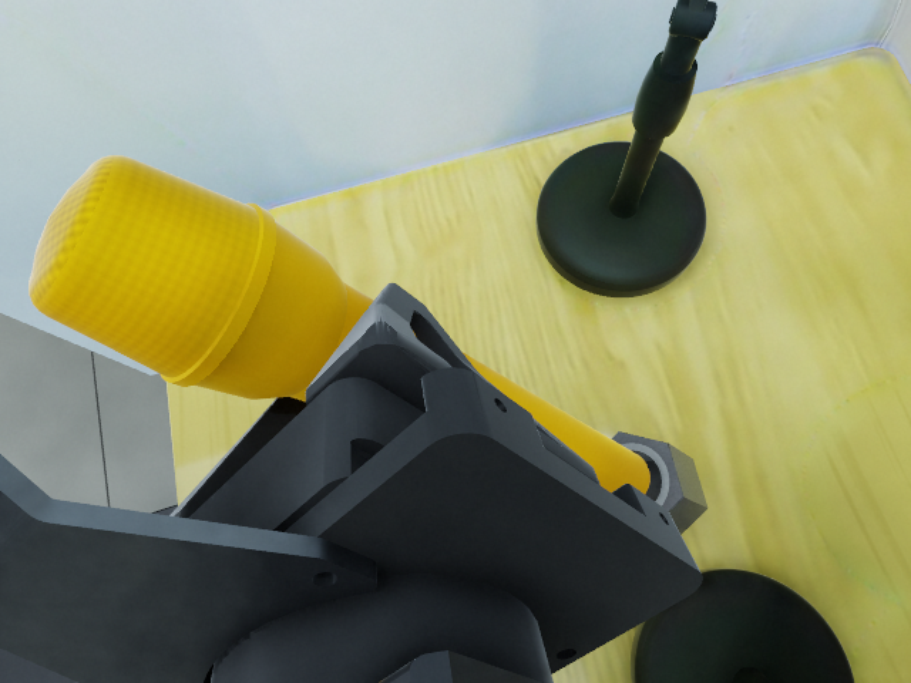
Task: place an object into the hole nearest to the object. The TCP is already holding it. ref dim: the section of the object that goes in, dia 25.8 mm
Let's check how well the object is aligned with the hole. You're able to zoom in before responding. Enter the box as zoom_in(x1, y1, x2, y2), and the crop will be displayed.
zoom_in(540, 410, 690, 560)
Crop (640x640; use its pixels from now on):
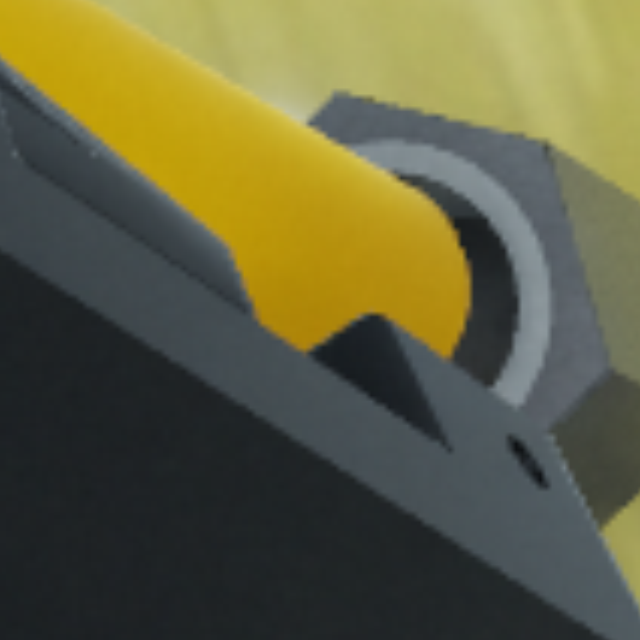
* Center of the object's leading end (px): [372, 295]
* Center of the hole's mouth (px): [386, 302]
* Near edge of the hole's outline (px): [509, 356]
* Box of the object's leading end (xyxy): [276, 188, 475, 405]
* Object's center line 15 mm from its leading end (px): [302, 263]
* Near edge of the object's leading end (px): [467, 336]
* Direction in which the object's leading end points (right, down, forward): [0.68, 0.37, 0.64]
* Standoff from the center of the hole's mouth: 3.5 mm
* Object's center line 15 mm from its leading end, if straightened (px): [317, 271]
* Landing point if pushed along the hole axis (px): [385, 300]
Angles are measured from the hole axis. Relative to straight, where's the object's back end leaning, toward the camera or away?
It's leaning away from the camera.
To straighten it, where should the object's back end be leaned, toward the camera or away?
It should be leaned toward the camera.
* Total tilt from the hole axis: 7°
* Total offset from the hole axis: 0.3 mm
